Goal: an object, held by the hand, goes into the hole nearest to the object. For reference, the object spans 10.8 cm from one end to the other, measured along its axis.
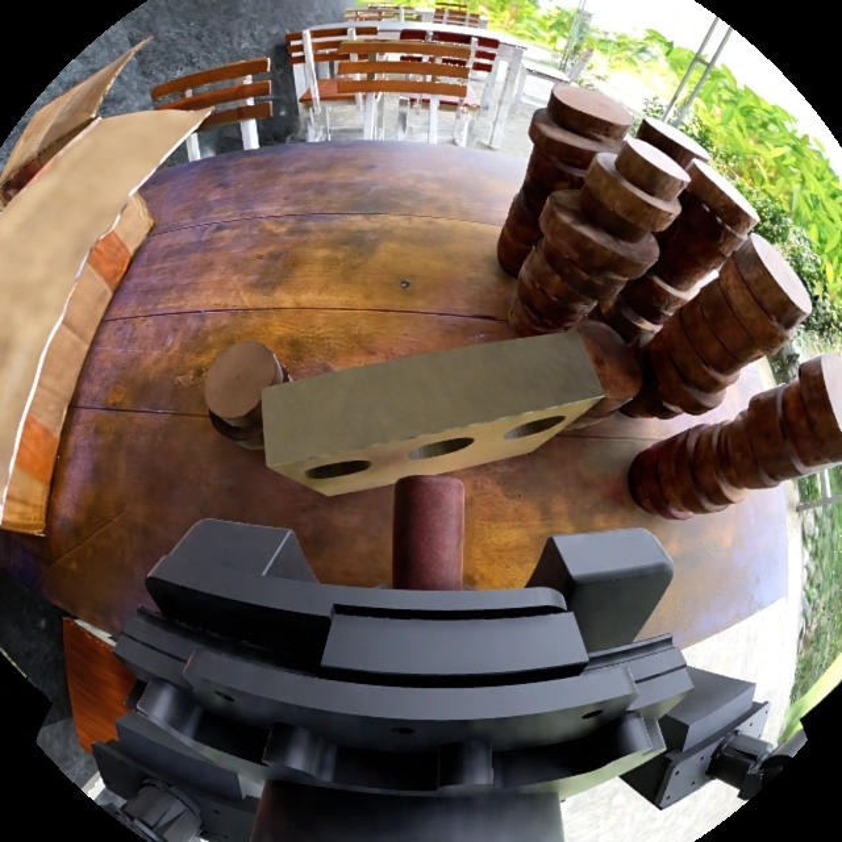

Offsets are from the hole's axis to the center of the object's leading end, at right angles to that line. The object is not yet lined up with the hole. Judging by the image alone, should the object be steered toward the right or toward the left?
Toward the right

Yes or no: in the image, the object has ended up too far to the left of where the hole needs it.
Yes

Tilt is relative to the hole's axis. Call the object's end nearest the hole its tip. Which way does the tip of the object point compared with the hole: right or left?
Right

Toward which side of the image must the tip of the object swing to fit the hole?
Left
